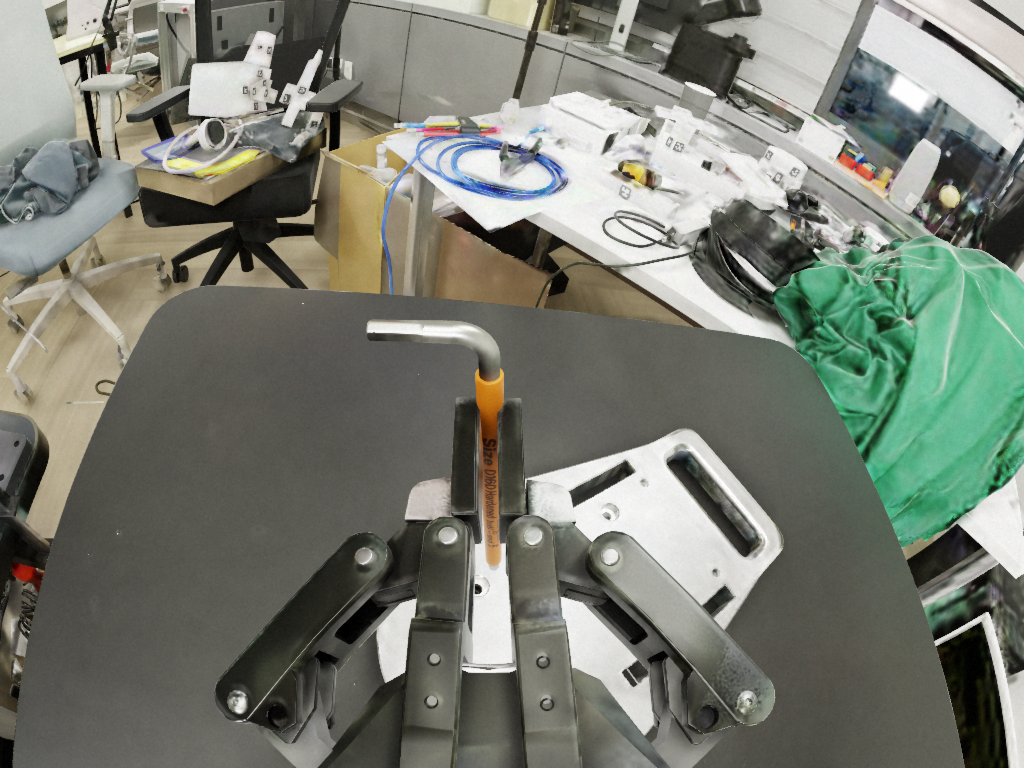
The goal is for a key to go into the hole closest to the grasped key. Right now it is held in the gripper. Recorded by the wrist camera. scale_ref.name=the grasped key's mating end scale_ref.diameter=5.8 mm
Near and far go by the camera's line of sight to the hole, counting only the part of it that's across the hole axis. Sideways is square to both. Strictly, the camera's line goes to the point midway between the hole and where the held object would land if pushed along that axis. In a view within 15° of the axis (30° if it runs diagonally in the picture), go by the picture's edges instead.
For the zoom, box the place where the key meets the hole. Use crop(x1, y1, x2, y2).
crop(450, 530, 550, 630)
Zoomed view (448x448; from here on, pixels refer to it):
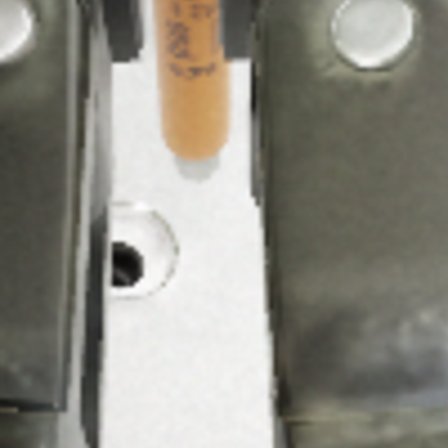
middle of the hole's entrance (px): x=126, y=249
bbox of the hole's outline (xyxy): [79, 205, 173, 294]
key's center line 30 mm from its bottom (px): x=193, y=60
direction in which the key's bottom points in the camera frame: [-0.02, 0.67, 0.74]
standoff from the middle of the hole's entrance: 0.030 m
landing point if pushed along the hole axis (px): x=156, y=247
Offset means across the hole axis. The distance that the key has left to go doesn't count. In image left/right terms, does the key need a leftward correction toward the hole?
Yes
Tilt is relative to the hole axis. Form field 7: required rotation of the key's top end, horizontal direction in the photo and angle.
Right, 9.6°
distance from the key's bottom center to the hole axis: 0.004 m
